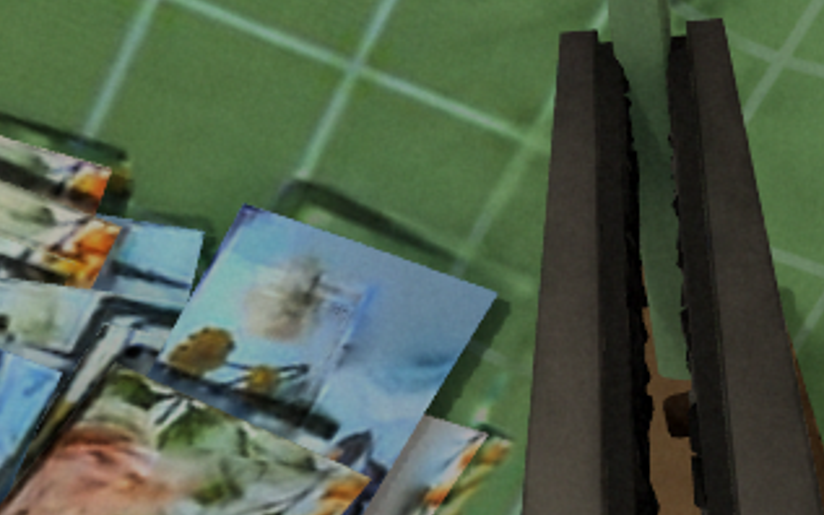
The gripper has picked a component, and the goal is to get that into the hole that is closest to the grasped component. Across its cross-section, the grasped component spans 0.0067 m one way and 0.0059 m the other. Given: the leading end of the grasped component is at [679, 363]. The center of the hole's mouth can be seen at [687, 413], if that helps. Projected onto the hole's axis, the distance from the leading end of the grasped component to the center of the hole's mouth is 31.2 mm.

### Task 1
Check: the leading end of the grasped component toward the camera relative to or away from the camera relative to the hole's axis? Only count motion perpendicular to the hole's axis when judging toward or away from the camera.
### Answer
toward
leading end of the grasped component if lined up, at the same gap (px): [682, 345]
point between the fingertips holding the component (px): [649, 97]
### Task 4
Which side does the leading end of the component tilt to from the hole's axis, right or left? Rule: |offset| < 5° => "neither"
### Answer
neither
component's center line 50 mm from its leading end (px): [660, 197]
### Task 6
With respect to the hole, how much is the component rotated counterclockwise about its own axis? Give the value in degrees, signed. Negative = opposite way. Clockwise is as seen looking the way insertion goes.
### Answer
-20
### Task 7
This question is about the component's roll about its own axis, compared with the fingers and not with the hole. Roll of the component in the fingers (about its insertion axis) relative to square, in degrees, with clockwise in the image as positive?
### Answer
12°
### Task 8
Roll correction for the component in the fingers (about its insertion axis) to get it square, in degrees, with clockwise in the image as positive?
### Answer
-12°
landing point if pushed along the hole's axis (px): [685, 430]
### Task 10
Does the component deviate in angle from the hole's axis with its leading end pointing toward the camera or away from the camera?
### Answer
toward
